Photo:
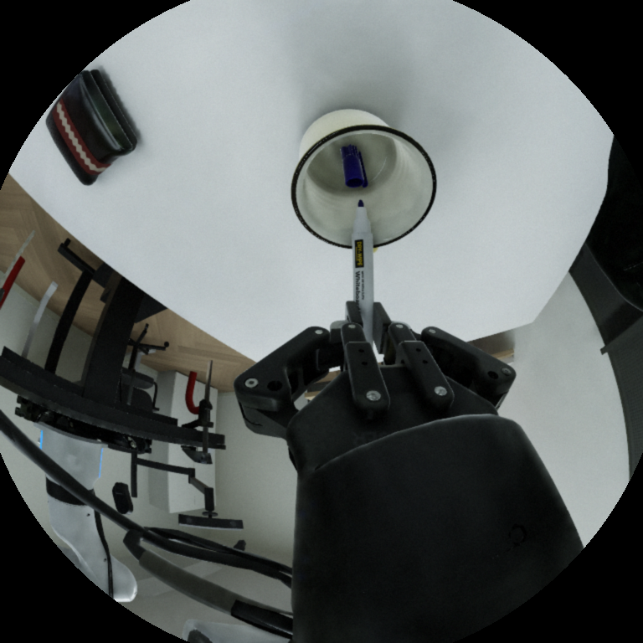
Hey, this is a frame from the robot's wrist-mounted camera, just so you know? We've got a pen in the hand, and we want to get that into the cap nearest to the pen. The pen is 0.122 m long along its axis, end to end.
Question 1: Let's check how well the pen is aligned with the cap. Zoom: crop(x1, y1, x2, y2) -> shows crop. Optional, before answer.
crop(290, 160, 390, 260)
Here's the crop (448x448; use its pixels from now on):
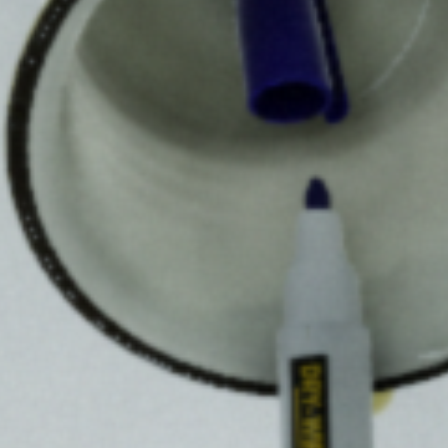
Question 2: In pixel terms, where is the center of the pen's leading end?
(316, 177)
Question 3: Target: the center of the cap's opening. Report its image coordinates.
(290, 102)
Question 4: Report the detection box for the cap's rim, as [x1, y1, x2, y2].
[253, 82, 326, 120]
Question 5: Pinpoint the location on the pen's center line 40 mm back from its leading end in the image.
(325, 400)
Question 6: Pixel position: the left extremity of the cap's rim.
(254, 107)
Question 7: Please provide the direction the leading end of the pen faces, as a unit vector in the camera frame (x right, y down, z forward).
[-0.01, -1.00, -0.08]
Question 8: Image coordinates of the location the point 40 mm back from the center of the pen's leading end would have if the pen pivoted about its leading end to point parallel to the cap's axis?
(348, 394)
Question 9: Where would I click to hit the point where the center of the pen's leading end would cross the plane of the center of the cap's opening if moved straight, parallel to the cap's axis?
(300, 86)
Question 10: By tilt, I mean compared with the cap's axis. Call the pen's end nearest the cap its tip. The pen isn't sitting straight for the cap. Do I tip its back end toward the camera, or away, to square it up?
Toward
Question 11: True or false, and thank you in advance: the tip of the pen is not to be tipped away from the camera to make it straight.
False
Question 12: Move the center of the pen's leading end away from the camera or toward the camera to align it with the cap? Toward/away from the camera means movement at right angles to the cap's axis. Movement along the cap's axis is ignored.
away
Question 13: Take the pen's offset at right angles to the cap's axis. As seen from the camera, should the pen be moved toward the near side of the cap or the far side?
far
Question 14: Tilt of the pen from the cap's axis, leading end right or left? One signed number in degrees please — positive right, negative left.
+5
